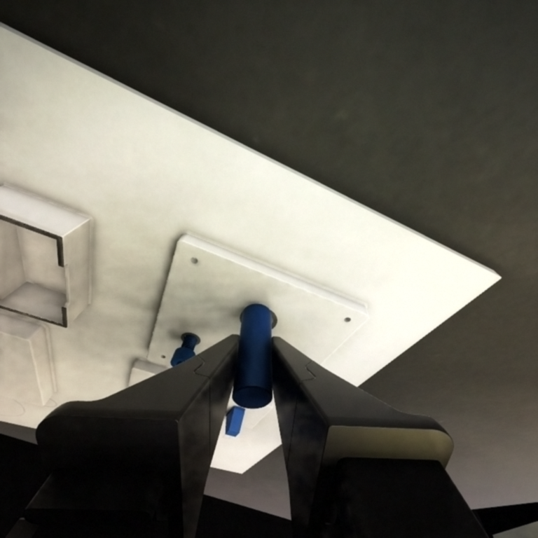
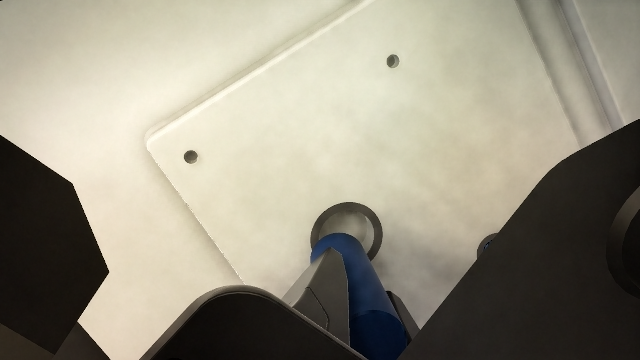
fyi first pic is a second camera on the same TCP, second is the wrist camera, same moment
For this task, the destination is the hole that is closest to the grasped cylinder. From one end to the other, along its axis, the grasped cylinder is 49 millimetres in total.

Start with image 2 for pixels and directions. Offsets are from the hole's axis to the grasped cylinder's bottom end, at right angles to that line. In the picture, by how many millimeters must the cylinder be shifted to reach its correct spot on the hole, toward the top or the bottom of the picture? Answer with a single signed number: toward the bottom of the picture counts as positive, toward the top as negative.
-5.6 mm
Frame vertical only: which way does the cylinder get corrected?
Toward the top
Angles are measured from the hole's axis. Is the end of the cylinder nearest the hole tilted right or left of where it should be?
right
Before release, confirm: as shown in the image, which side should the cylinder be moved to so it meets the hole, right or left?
Right
